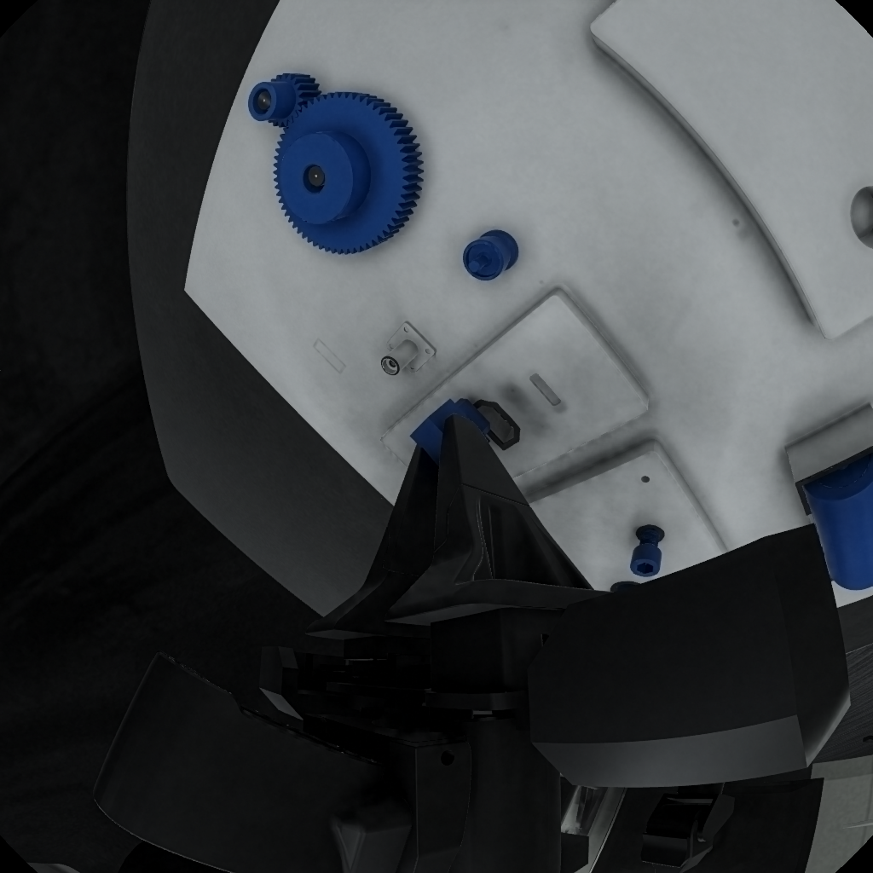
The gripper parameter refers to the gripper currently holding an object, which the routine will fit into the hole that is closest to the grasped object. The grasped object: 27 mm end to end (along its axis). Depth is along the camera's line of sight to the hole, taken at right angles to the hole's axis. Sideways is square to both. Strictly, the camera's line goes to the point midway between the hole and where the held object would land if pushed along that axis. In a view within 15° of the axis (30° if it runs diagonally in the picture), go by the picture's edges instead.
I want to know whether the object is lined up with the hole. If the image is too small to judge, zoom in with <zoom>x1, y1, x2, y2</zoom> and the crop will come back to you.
<zoom>390, 310, 560, 480</zoom>
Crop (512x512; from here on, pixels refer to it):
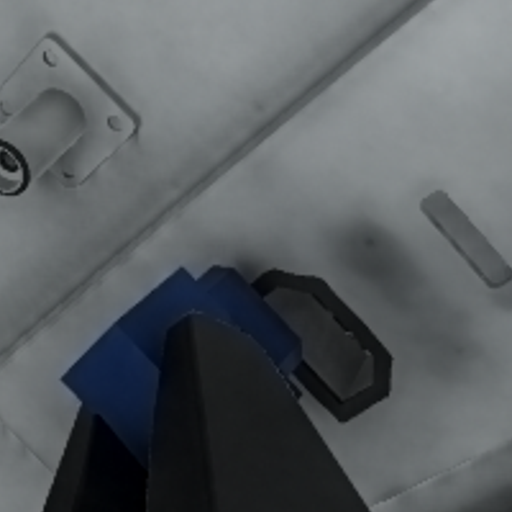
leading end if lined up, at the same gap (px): (306,362)
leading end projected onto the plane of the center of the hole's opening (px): (262,300)
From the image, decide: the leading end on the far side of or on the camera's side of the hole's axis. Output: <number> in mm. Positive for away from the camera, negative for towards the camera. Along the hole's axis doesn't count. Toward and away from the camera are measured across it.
-0.6
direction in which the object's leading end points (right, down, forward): [0.48, -0.45, 0.75]
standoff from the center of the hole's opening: 4.6 mm
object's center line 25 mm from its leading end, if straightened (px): (163,443)
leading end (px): (249,320)
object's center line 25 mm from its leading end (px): (157,413)
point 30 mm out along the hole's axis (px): (227,492)
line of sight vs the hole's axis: 42°
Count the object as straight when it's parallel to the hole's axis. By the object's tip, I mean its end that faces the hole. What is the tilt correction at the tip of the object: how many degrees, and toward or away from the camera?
8° toward the camera
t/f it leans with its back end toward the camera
true
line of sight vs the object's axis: 36°
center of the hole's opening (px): (319,341)
